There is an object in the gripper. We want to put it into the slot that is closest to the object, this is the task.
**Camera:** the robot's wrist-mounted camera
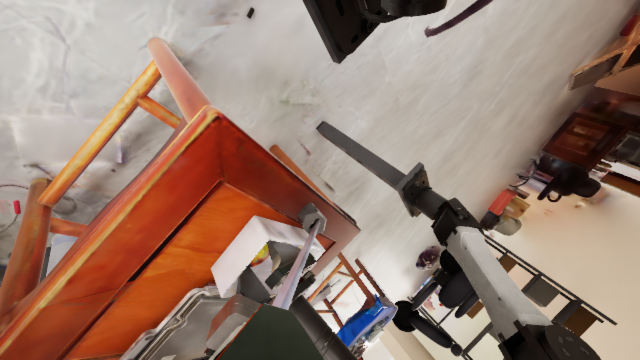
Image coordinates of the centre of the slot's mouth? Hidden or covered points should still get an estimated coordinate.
(313, 223)
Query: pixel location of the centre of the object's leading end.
(315, 228)
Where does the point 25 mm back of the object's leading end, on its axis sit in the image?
(313, 231)
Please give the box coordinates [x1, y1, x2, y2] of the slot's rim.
[307, 217, 319, 230]
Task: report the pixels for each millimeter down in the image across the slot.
0.7
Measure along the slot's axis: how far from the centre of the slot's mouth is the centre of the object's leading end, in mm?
Hard to tell when looking along the axis: about 0 to 14 mm. A side view would help.
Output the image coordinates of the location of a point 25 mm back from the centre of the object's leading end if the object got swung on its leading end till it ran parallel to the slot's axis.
(312, 230)
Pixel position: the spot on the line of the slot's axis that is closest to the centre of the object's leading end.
(313, 223)
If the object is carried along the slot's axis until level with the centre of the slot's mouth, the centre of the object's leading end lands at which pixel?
(315, 228)
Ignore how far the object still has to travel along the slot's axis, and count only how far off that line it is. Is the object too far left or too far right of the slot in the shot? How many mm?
Right, 2.7 mm
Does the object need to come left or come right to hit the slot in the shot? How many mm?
Left, 2.7 mm
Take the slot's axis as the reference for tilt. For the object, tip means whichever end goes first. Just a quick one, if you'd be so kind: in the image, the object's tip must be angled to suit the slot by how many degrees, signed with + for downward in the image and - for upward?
+3°
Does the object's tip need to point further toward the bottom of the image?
Yes
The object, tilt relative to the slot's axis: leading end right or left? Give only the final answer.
left
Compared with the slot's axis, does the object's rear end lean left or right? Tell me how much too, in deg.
3 degrees right
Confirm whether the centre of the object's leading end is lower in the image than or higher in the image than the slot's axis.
lower
